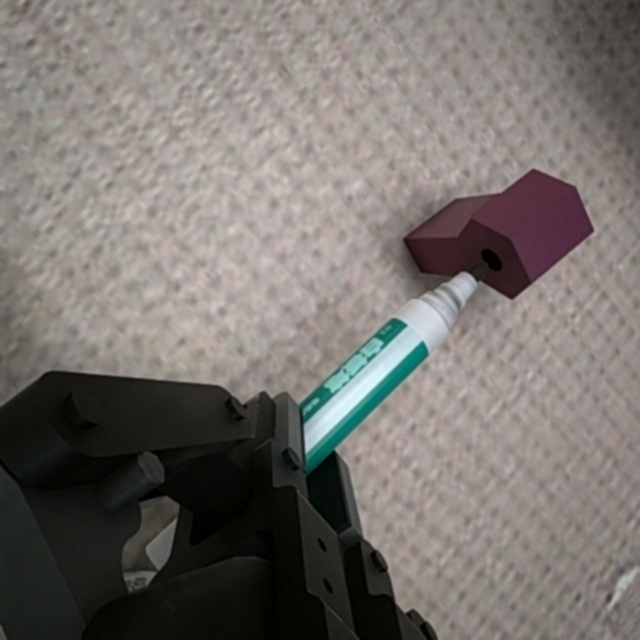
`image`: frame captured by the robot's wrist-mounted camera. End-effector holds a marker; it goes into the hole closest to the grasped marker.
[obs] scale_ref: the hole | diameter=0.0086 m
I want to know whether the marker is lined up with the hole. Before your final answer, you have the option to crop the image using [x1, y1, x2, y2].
[430, 230, 530, 330]
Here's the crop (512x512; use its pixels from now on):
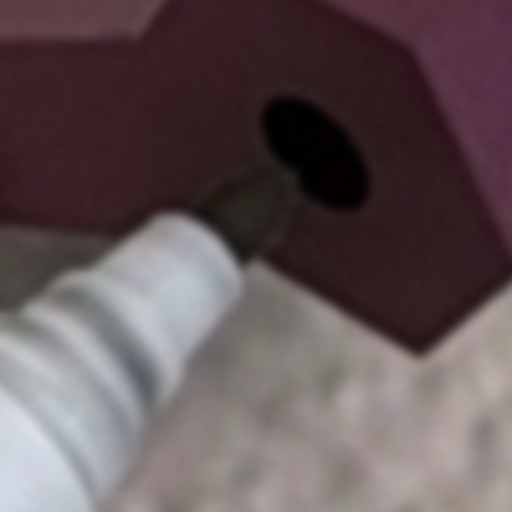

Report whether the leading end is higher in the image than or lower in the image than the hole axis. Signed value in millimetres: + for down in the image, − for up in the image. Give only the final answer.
-0.2

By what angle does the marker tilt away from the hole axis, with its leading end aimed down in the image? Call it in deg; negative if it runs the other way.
-4
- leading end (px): (286, 172)
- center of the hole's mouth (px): (315, 153)
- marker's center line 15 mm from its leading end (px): (124, 328)
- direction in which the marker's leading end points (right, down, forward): [0.72, -0.64, 0.27]
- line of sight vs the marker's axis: 60 degrees
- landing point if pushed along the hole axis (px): (316, 148)
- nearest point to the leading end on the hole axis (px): (285, 178)
